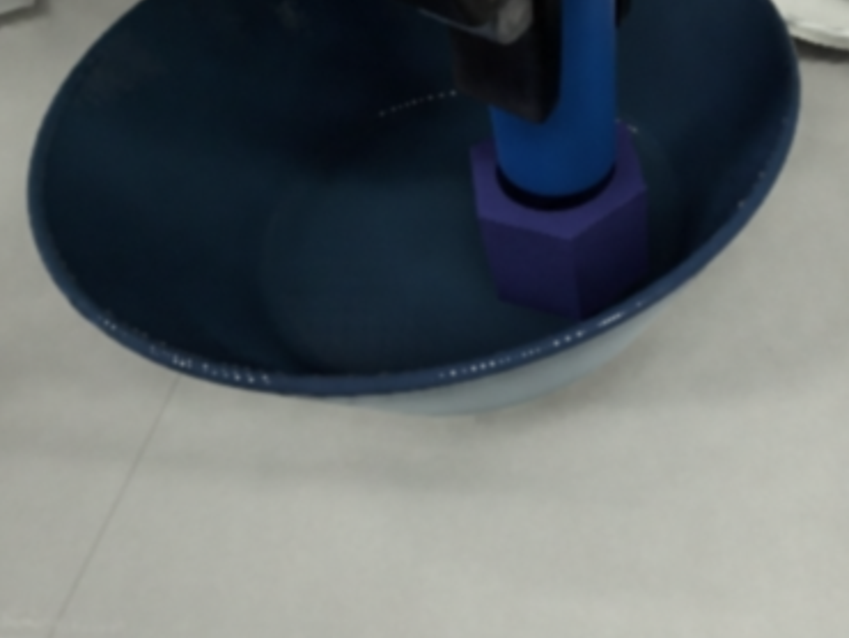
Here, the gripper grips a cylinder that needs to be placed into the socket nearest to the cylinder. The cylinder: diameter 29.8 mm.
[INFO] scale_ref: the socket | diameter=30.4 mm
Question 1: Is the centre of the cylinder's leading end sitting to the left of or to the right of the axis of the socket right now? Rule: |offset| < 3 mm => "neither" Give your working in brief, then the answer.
Lower end at (557, 152), socket at (555, 166)
Gap along the axis ≈ 2.4 mm
Pushed straight in, it lands at (558, 159)
Its miss has a component of 3.6 px right
Scale that way ≈ 3.93 px/mm
Offset = 3.6 / 3.93 = 0.9 mm
Final answer: neither
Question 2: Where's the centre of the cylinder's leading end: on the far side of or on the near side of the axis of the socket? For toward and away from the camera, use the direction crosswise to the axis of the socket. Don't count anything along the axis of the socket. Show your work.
Lower end at (557, 152), socket at (555, 166)
Gap along the axis ≈ 2.4 mm
Pushed straight in, it lands at (558, 159)
Its miss has a component of 6.6 px to the far side
Scale that way ≈ 2.78 px/mm
Offset = 6.6 / 2.78 = 2.4 mm
Final answer: Far side
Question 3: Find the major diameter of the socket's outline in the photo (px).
120
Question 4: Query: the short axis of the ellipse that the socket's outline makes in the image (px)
85
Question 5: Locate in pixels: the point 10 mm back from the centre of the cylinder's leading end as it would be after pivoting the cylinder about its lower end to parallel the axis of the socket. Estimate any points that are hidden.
(553, 123)
